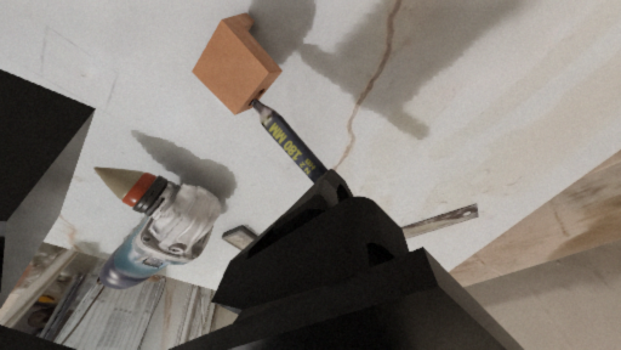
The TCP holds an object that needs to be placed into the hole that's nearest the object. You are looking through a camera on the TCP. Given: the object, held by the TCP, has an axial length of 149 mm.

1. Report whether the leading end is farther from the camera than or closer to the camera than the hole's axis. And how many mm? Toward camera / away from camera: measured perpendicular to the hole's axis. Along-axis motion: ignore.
Hard to tell from this view: probably between 16.0 mm closer and 1.0 mm closer. I'd look again from closer, or from another side.

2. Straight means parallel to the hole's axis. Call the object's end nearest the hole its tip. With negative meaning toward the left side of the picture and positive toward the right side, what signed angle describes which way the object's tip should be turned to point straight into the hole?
-2.1°

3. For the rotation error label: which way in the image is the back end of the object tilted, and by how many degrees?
Left, 2.1°
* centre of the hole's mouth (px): (256, 97)
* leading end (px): (253, 100)
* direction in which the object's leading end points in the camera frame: [-0.66, -0.74, -0.15]
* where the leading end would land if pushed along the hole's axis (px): (252, 99)
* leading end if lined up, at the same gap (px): (257, 98)
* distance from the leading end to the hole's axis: 4.2 mm
